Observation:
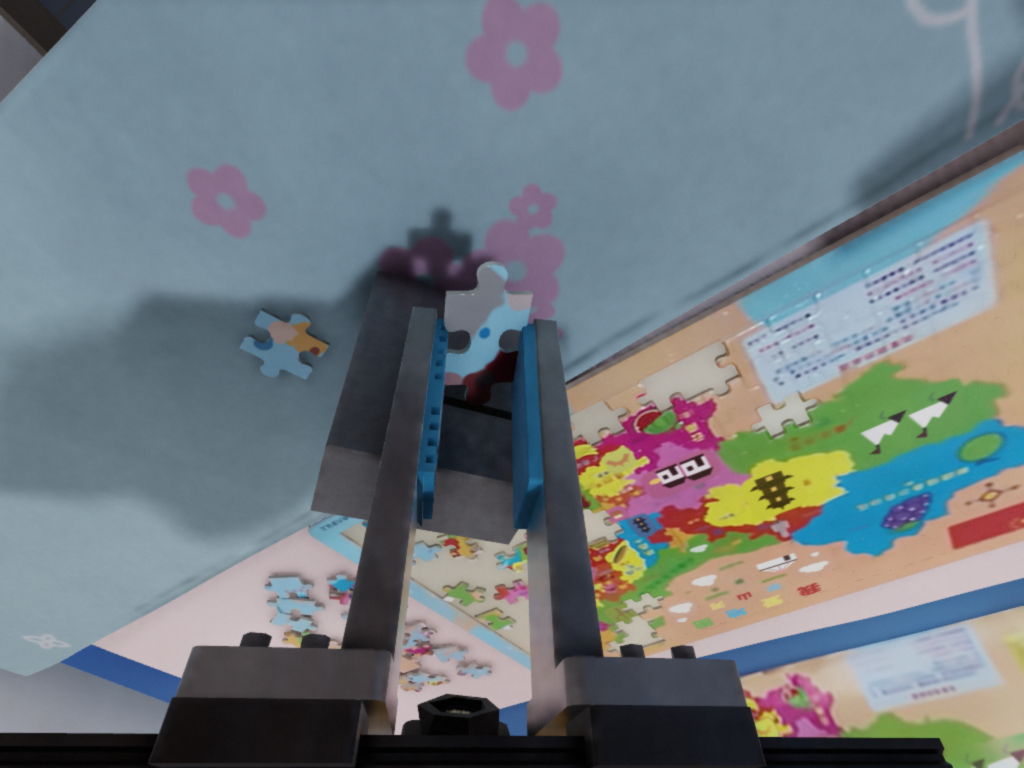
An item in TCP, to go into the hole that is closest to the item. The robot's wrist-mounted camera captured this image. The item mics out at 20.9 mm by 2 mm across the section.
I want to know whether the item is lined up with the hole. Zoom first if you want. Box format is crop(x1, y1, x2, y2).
crop(370, 190, 610, 430)
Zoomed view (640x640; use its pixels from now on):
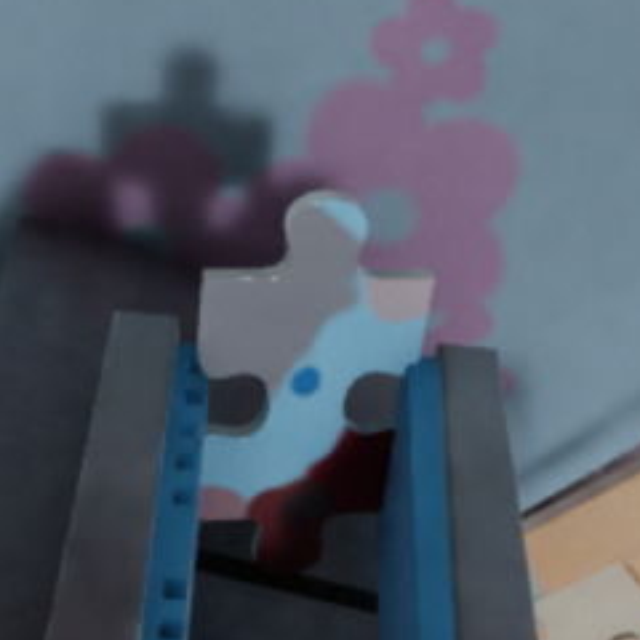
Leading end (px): [284, 569]
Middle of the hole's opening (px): [290, 582]
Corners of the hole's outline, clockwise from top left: [190, 546], [387, 595], [389, 617], [188, 568]
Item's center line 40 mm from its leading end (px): [327, 214]
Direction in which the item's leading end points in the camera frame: [-0.13, 0.79, 0.60]
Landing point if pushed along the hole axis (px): [275, 590]
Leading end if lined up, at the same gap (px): [300, 561]

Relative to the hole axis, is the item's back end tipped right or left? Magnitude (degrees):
Left, 14 degrees

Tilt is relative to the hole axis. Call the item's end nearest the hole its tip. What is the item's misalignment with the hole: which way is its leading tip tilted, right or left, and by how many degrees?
Right, 14 degrees

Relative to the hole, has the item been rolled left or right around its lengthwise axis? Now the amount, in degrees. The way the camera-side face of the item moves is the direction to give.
Right, 10 degrees

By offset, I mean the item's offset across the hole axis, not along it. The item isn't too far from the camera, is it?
No, it isn't.

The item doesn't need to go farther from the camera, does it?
Yes, it does.

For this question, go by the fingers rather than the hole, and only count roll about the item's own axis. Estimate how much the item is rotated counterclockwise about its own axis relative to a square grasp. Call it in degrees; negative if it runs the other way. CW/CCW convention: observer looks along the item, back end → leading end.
+12
